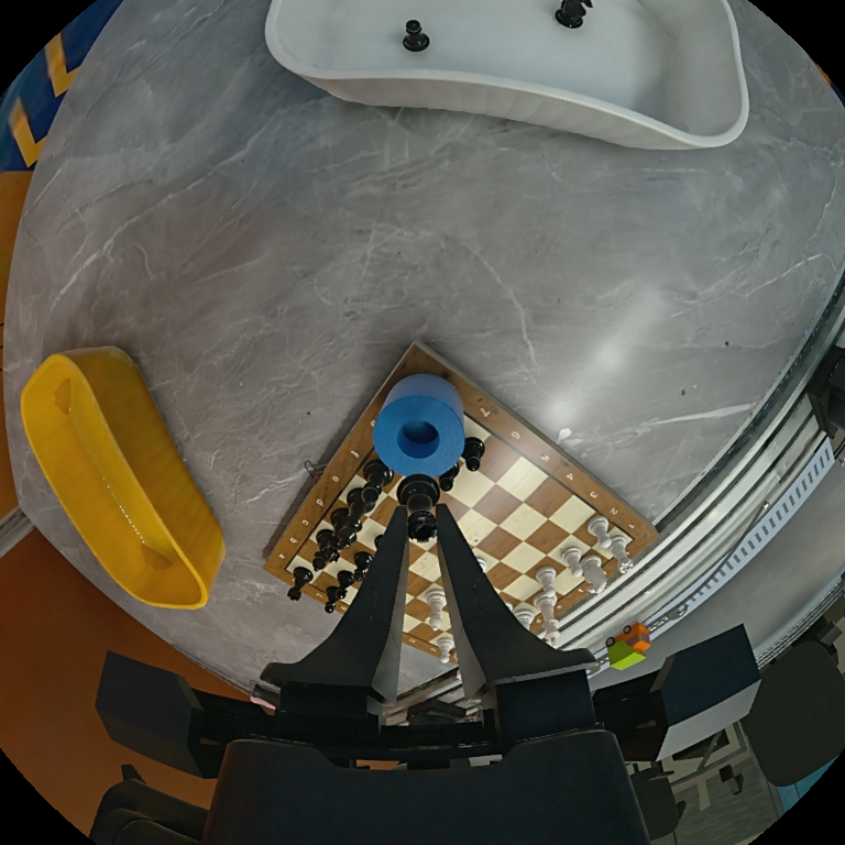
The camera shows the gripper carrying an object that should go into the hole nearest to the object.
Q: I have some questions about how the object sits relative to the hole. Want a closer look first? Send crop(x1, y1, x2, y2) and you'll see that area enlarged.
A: crop(300, 390, 490, 580)
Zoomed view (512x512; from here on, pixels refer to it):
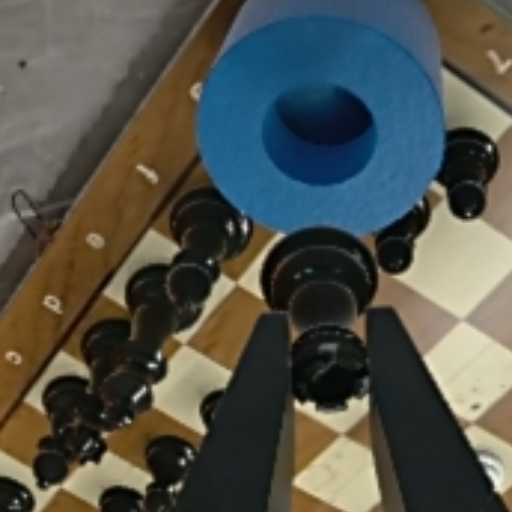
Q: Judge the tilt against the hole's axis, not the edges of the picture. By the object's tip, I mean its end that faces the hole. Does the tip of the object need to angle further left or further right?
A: Further right
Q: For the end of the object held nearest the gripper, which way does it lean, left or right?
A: right
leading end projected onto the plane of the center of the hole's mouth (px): x=335, y=167
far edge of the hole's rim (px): x=310, y=185
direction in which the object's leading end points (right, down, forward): [-0.06, -0.35, 0.93]
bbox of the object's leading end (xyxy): [259, 221, 377, 322]
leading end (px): x=318, y=273
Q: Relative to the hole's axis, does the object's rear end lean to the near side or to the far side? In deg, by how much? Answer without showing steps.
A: 4° to the near side
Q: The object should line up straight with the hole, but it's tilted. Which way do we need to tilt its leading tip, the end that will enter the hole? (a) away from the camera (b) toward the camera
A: b
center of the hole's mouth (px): x=319, y=135
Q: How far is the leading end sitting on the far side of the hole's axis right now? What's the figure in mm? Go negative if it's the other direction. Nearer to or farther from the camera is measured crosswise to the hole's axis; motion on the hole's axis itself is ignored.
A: 6.1
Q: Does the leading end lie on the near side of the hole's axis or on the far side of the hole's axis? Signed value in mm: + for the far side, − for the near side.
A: 6.1
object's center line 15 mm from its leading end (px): x=324, y=327
